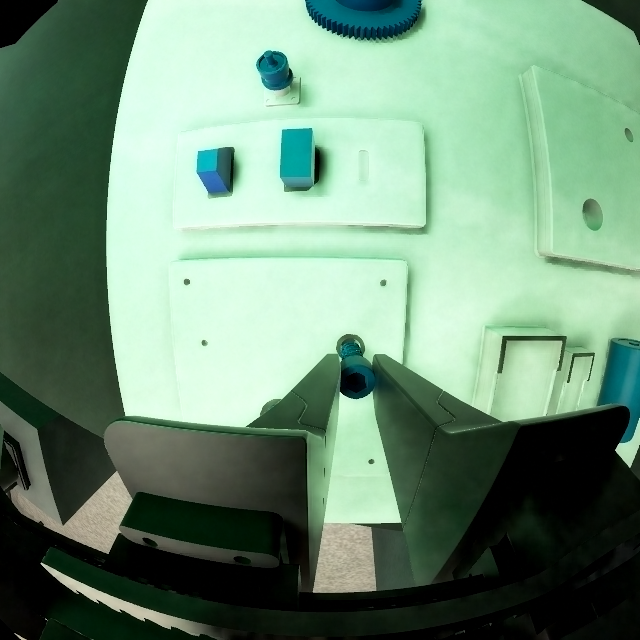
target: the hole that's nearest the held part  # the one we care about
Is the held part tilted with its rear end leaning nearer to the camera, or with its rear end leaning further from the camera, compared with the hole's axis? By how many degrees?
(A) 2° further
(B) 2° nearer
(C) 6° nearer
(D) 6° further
D
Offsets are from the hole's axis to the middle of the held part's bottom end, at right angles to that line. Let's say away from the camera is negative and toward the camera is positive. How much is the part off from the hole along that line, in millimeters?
+2 mm
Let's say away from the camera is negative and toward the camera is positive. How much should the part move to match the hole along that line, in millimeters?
-2 mm
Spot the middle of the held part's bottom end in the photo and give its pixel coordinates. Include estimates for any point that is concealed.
x=350, y=350
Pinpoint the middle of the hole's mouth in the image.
x=350, y=347
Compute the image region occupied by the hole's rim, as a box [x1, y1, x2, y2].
[340, 338, 360, 357]
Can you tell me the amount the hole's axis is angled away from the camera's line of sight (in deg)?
16
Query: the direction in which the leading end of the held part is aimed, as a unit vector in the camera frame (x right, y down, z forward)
[0.03, -0.29, 0.96]
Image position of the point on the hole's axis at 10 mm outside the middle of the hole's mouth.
x=351, y=354
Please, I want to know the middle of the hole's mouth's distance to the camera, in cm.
14.2 cm
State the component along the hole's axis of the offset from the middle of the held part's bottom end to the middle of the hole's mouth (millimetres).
12
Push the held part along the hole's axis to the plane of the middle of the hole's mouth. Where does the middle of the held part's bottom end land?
x=349, y=343
